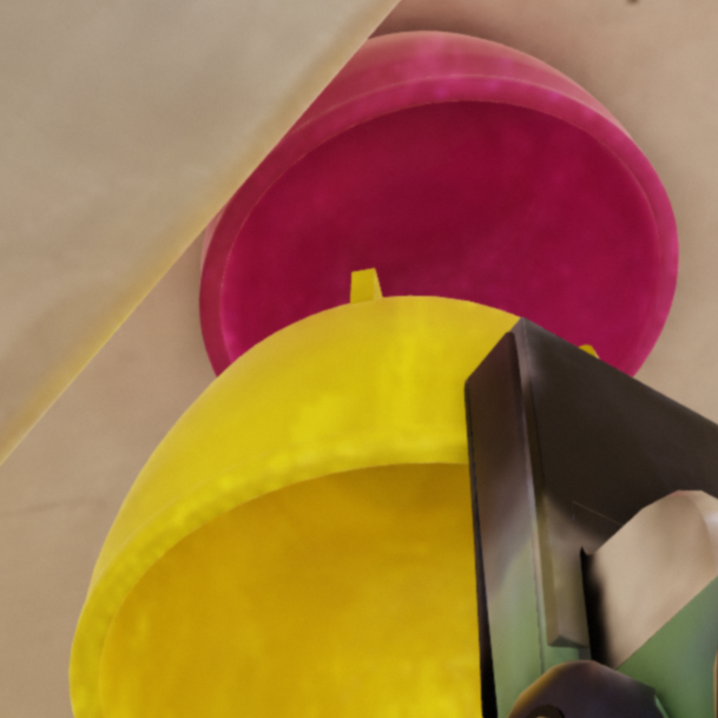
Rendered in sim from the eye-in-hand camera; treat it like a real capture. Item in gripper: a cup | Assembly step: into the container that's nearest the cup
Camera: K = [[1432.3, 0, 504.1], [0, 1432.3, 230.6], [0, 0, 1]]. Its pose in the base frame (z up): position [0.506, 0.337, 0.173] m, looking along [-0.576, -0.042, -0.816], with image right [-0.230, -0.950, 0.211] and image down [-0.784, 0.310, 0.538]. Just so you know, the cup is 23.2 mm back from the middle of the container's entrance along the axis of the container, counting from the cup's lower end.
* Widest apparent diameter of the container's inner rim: 449 px
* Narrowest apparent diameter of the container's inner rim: 357 px
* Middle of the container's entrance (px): [448, 301]
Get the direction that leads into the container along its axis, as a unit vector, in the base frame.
[0.00, 0.00, -1.00]
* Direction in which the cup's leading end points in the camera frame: [-0.08, -0.55, 0.83]
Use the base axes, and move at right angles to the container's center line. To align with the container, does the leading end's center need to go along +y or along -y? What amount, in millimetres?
-y, 8.3 mm
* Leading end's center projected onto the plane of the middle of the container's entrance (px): [377, 307]
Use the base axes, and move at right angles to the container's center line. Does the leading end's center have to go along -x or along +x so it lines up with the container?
-x
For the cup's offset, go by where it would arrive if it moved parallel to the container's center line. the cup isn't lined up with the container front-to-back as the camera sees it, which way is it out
forward, toward the camera
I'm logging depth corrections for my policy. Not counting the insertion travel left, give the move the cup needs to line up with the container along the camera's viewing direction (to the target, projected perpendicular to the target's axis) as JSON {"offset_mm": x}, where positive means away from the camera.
{"offset_mm": 1.9}
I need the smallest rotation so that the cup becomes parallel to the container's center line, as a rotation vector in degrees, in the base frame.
[7, -2, 0]
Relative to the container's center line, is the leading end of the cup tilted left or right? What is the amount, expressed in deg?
Right, 7°
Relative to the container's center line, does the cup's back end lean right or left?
Left
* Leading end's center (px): [407, 433]
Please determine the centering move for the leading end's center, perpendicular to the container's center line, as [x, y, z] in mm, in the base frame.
[-2.4, -8.3, 0.0]
